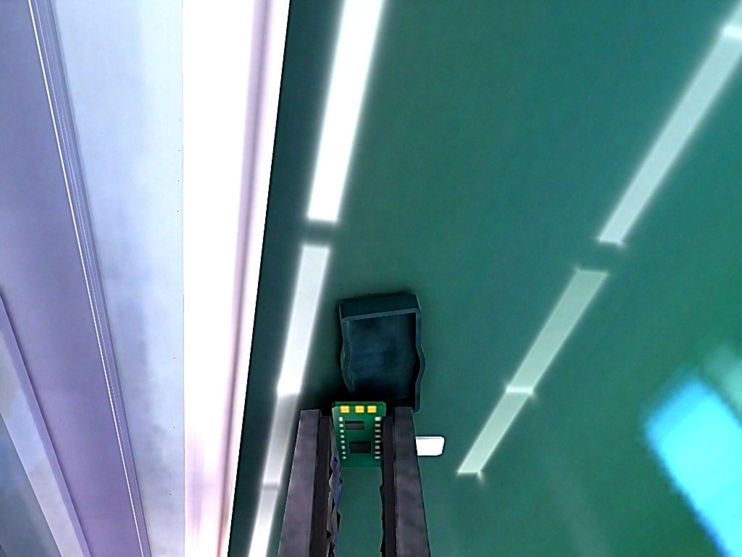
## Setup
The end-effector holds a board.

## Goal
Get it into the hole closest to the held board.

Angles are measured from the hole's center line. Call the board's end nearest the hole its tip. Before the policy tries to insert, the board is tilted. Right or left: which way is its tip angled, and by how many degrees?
Right, 8 degrees

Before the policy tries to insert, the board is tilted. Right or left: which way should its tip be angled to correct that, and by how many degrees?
Left, 8 degrees

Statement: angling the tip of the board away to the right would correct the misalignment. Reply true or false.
false

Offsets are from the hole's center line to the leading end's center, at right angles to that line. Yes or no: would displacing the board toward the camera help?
Yes

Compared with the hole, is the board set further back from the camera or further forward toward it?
Further back

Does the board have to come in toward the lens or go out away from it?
in

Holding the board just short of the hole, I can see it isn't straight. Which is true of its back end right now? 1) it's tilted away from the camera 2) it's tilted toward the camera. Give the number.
1

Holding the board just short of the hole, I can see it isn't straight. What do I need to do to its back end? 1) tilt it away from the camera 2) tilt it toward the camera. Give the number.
2

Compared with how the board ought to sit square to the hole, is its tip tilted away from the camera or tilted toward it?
Toward it

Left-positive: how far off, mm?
7 mm

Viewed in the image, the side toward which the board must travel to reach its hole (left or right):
Right

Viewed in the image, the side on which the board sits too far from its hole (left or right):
Left
